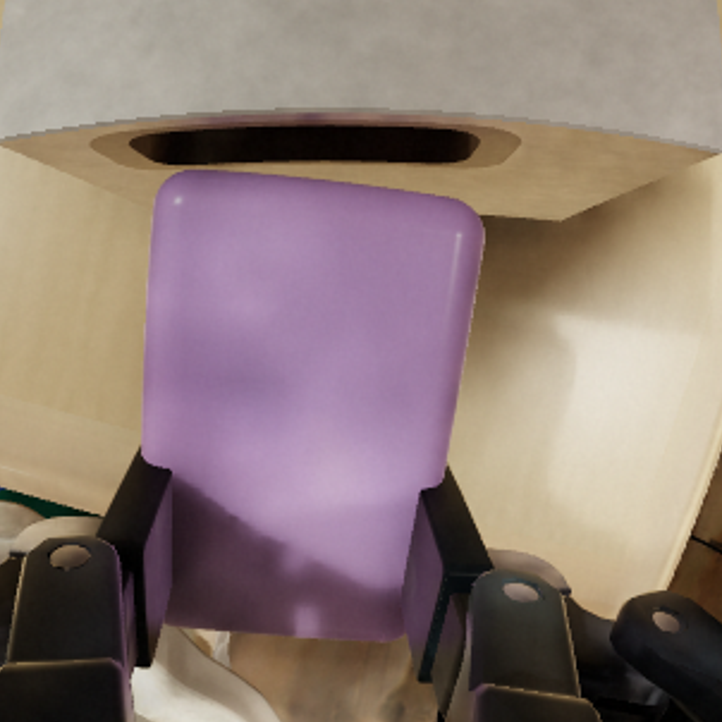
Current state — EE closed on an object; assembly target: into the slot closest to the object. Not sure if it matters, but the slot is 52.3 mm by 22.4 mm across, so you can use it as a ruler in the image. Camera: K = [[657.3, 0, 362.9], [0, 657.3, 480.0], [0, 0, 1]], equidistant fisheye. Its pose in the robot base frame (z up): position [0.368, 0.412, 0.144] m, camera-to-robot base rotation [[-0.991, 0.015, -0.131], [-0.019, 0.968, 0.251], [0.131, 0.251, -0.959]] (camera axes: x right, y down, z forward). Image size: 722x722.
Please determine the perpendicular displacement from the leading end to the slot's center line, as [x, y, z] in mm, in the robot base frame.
[3.2, 0.0, -0.1]
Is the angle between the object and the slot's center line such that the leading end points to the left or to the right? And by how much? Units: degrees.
6 deg right
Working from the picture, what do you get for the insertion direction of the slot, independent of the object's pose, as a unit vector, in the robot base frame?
[0.00, -1.00, 0.00]
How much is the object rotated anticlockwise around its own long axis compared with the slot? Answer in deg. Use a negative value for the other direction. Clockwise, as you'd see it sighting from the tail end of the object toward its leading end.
-6
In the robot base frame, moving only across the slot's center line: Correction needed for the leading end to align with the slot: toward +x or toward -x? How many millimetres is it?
3 mm +x
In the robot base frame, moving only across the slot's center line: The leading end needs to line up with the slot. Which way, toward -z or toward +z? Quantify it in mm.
0 mm
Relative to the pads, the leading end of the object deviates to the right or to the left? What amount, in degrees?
0 deg
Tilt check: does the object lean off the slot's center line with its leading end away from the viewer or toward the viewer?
Toward
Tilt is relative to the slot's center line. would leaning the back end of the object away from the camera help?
no
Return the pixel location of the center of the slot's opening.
(304, 145)
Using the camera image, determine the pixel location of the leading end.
(324, 181)
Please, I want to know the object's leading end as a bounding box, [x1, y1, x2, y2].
[165, 165, 482, 202]
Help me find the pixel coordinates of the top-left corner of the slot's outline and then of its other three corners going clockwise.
(115, 137), (488, 131), (464, 165), (160, 167)
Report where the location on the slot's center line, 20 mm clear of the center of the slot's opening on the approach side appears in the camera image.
(301, 271)
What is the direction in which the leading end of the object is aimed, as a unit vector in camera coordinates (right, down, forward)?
[0.13, -0.92, -0.38]
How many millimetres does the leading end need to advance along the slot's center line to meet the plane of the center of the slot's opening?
6 mm
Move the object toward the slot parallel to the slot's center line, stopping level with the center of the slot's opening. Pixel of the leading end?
(324, 145)
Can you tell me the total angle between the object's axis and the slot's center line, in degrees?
10
